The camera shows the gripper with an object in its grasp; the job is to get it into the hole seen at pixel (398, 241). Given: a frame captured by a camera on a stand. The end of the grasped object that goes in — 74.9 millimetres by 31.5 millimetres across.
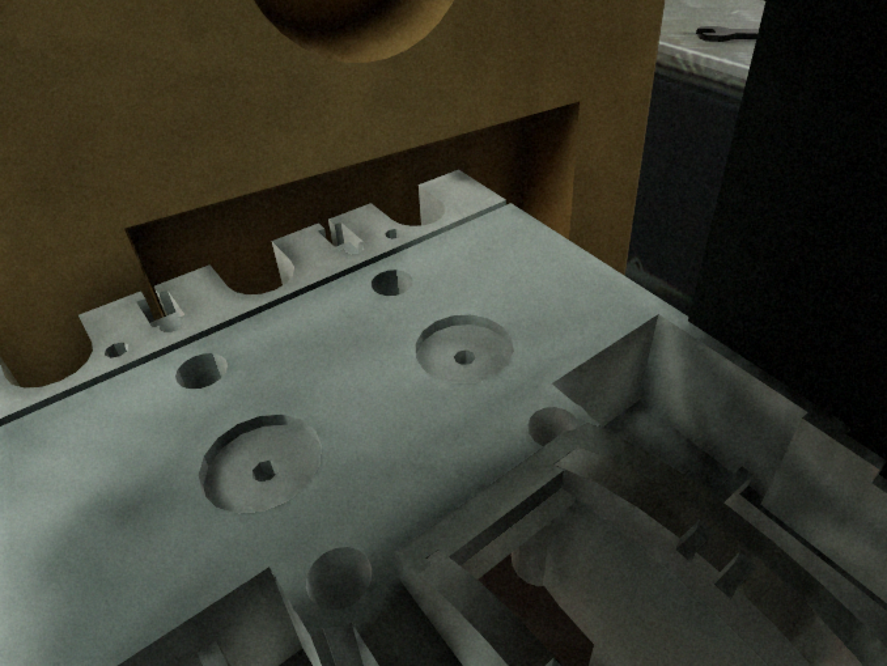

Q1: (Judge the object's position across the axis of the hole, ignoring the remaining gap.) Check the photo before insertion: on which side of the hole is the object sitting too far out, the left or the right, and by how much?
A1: The left, 25.8 mm
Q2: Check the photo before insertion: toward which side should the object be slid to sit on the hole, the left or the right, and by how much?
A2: The right, 25.8 mm
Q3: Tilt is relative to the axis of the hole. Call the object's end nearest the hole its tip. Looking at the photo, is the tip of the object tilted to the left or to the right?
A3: To the left.
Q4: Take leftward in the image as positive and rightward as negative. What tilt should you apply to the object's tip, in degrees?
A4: -6°
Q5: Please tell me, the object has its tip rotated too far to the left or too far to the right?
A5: Too far to the left.
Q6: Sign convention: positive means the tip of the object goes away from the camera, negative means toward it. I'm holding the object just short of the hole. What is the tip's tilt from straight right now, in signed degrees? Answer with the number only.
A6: -4
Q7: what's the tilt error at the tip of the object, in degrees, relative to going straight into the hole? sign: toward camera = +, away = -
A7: +4°
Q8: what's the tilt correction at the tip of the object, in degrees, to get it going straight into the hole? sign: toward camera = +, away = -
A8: -4°
